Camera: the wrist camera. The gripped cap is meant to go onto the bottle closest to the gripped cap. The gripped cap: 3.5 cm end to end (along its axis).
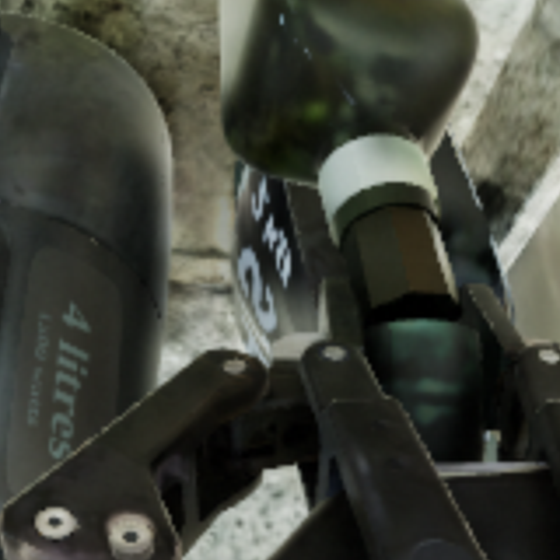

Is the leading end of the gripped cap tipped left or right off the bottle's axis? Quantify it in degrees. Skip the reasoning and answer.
Right, 12°
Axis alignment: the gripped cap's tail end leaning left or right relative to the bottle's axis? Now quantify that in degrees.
Left, 12°
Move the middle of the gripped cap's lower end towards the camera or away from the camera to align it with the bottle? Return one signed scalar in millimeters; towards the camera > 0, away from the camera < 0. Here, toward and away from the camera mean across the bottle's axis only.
0.1
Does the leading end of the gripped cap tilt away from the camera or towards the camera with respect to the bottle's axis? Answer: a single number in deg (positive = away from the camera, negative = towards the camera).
-14
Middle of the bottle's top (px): (411,322)
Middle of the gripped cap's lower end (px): (414,340)
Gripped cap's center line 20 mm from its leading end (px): (415,424)
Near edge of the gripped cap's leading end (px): (405,320)
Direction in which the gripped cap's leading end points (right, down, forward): [0.04, -0.90, 0.44]
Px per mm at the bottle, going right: 4.2
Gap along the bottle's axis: 4.8 mm
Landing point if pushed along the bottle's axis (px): (410,323)
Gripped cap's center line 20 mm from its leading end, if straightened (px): (432,416)
